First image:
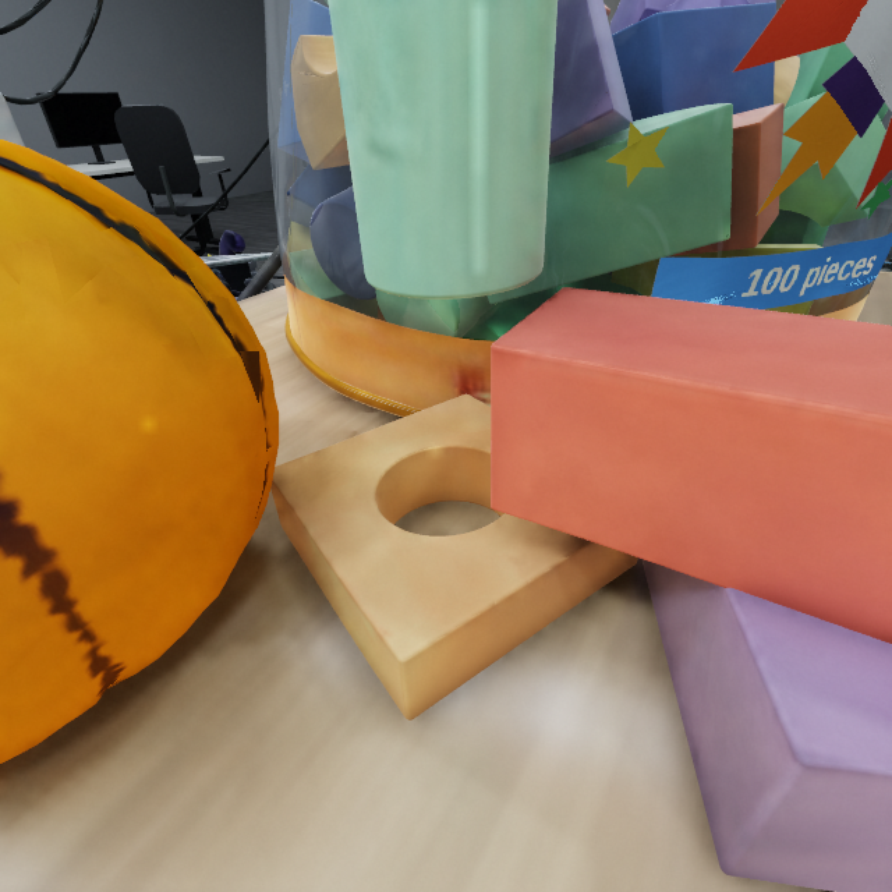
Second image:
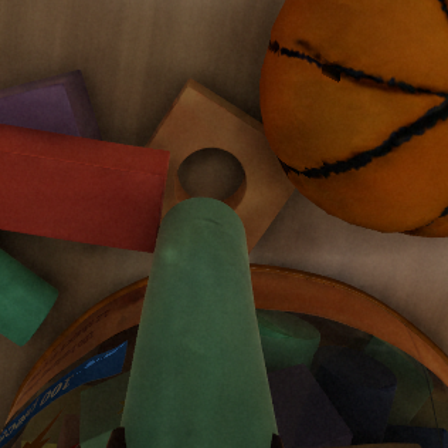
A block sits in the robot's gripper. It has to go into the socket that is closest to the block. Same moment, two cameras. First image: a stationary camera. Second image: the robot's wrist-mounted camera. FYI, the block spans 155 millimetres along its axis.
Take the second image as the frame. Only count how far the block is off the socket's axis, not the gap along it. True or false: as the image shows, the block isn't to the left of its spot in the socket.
False
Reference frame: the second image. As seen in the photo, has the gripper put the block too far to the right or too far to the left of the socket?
It has put it too far to the left.
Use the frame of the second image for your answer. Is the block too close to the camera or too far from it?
Too far
